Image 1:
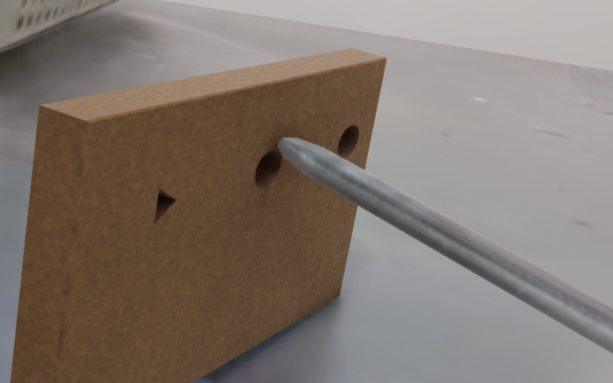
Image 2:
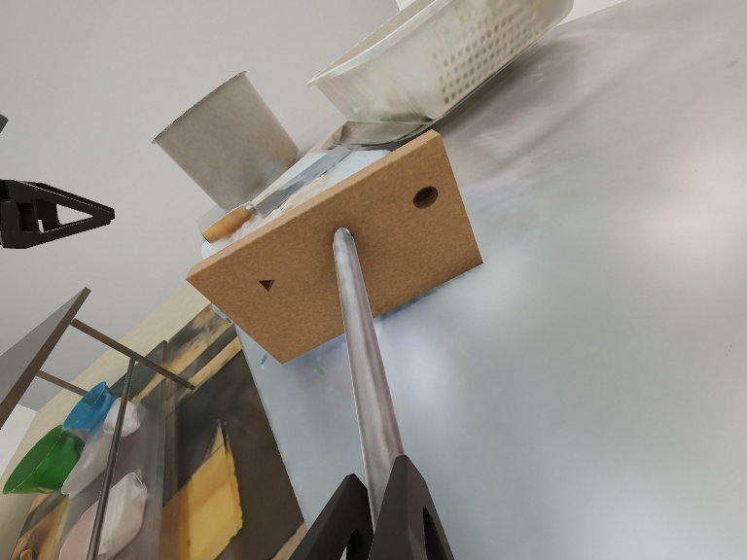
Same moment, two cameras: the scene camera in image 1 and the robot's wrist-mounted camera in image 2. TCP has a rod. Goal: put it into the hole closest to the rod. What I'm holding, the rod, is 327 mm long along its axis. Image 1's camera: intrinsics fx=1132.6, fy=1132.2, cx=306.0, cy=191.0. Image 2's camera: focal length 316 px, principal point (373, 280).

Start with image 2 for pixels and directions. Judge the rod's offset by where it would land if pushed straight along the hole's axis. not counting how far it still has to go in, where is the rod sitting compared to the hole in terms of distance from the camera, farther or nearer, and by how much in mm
nearer, 10 mm

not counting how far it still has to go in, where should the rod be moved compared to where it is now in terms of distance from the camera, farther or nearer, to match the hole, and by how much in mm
farther, 10 mm

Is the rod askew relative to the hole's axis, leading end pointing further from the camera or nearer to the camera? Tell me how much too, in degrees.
10 degrees nearer

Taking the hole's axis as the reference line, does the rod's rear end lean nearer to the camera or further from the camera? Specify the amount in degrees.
10 degrees further
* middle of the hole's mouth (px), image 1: (268, 168)
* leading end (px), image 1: (282, 142)
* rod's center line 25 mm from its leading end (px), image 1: (338, 174)
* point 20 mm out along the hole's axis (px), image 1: (316, 185)
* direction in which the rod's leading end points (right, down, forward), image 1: [-0.79, -0.46, 0.42]
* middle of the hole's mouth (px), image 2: (343, 242)
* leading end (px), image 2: (340, 230)
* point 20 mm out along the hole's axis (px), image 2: (346, 257)
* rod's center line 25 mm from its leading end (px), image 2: (345, 254)
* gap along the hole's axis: 2 mm
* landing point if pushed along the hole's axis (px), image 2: (340, 229)
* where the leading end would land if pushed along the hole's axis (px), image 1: (277, 141)
